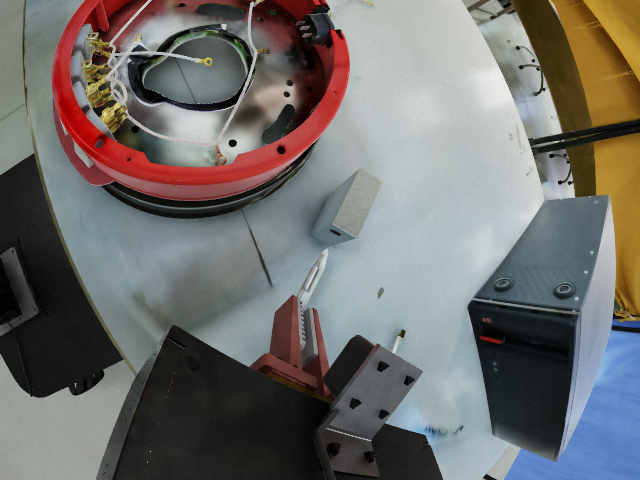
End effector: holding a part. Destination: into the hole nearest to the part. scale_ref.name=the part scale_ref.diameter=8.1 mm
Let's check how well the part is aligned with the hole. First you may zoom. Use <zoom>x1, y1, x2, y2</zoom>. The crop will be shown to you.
<zoom>260, 210, 360, 310</zoom>
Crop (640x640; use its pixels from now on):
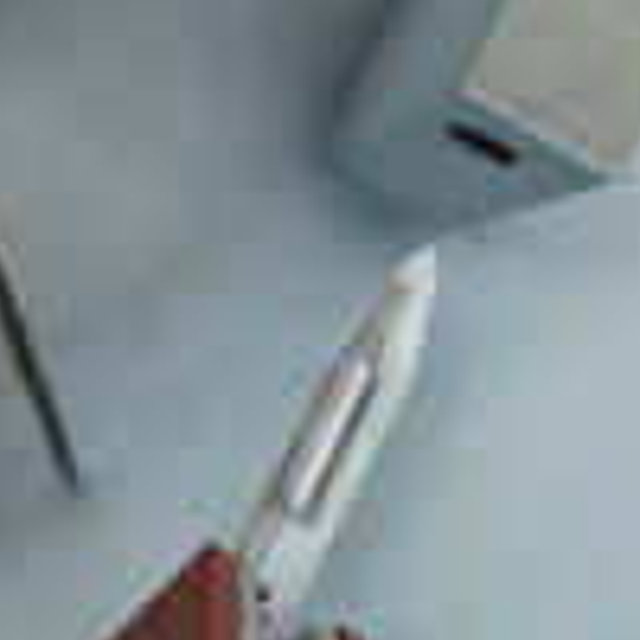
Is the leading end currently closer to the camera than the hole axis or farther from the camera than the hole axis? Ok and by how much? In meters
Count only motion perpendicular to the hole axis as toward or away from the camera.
Hard to tell from this view: somewhere between 0.004 m closer and 0.007 m farther. A closer look or another angle would help.
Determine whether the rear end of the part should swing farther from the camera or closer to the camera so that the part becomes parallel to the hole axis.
Farther
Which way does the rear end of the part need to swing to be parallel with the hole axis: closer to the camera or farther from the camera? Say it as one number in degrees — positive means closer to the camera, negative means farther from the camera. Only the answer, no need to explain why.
-11
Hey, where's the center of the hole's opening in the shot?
(482, 144)
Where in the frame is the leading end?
(431, 249)
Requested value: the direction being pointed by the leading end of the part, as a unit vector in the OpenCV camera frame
[0.43, -0.81, 0.41]
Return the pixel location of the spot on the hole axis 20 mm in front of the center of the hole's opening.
(404, 302)
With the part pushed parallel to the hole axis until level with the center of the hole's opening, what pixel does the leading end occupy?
(482, 145)
